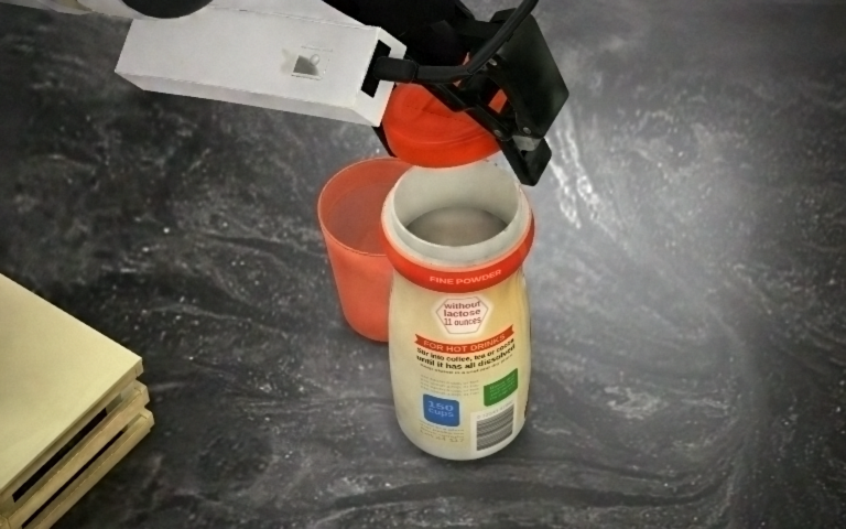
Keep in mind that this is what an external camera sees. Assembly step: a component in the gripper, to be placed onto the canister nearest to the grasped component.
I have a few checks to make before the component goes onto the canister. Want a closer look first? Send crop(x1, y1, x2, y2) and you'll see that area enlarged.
crop(330, 0, 600, 270)
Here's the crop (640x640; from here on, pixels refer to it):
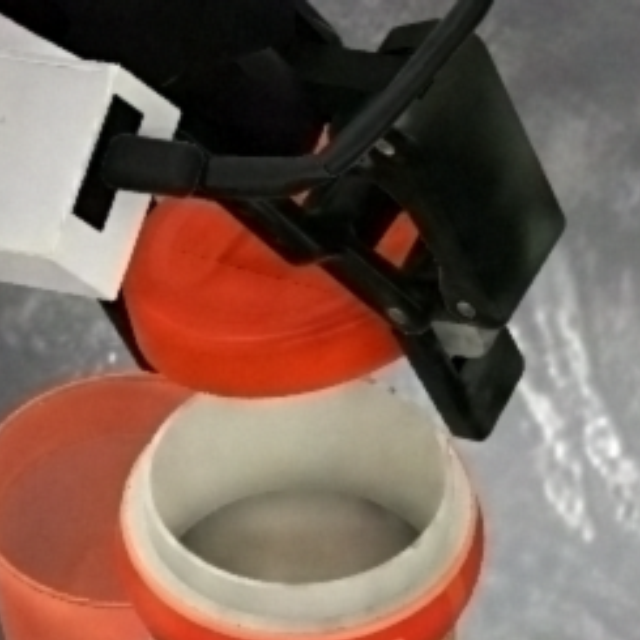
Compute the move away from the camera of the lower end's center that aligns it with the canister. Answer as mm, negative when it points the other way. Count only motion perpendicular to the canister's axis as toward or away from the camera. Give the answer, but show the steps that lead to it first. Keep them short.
Lower end at [309, 284], canister at [297, 474]
Gap along the axis ≈ 31.8 mm
Pushed straight on, it lands at [312, 393]
Its miss has a component of 80.3 px farther from the camera
Scale that way ≈ 3.47 px/mm
Offset = 80.3 / 3.47 = 23.1 mm
Answer: -23.1
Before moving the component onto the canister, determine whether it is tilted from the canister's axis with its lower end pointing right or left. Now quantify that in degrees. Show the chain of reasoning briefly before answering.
Lower end at [309, 284]
10 mm back along its center line: [297, 245]
If it were straight, that would be at [308, 248]
The difference has a component of 11.3 px left
At about 4.94 px/mm, that's 11.3 / 4.94 = 2.3 mm
Its top leans asin(2.3 / 10) = 13° that way, so its lower end points right
Answer: Right, 13°
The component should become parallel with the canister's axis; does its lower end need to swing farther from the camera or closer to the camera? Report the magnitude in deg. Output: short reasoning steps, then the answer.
If it were straight, the component would be seen about 46° from end-on
It's seen about 55° from end-on
Its top leans 55 - 46 = 9° farther from the camera, so its lower end points closer to the camera
Answer: Farther, 9°
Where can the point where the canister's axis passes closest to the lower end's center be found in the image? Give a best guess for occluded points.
[294, 365]
